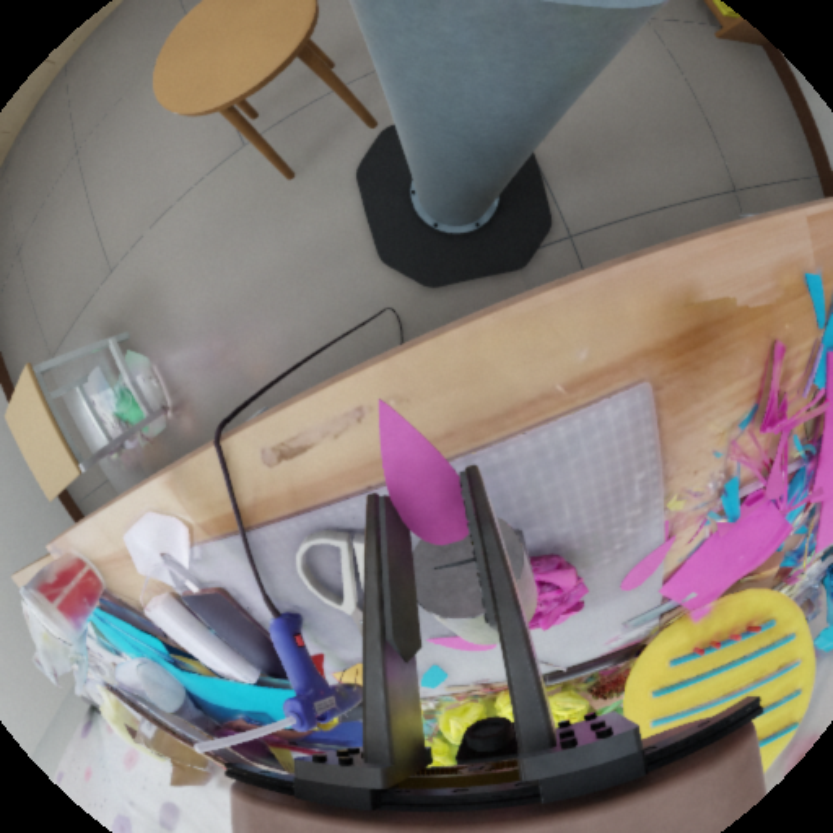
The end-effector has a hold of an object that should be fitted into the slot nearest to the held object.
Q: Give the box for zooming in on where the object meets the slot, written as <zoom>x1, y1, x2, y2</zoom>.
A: <zoom>310, 370, 580, 640</zoom>
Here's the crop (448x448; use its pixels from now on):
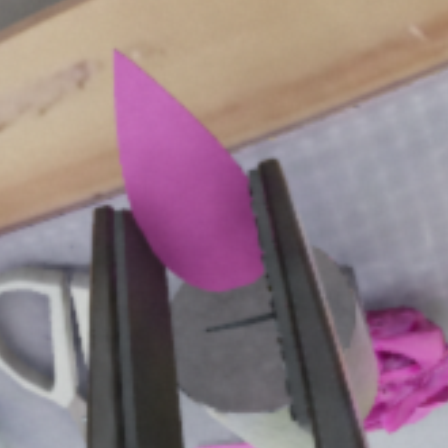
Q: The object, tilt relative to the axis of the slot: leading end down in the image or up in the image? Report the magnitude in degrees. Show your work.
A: Leading end at (236, 287)
50 mm back along its center line: (148, 115)
If it were straight, that would be at (145, 152)
The difference has a component of 41.5 px up in the image
At about 3.87 px/mm, that's 41.5 / 3.87 = 10.7 mm
Its rear end leans asin(10.7 / 50) = 12° that way, so its leading end points down in the image
Answer: 12° down
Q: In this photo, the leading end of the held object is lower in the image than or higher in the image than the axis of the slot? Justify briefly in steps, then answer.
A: Leading end at (236, 287), slot at (254, 320)
Gap along the axis ≈ 22.0 mm
Pushed straight in, it lands at (262, 324)
Its miss has a component of 5.9 px down in the image
Scale that way ≈ 3.3 px/mm
Offset = 5.9 / 3.3 = 1.8 mm
Answer: Lower
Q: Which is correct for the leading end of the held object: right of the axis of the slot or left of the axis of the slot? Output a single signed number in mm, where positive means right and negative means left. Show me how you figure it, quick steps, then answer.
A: Leading end at (236, 287), slot at (254, 320)
Gap along the axis ≈ 22.0 mm
Pushed straight in, it lands at (262, 324)
Its miss has a component of 7.3 px right
Scale that way ≈ 3.74 px/mm
Offset = 7.3 / 3.74 = 2.0 mm
Answer: 2.0
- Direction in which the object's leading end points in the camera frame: [0.38, 0.83, 0.40]
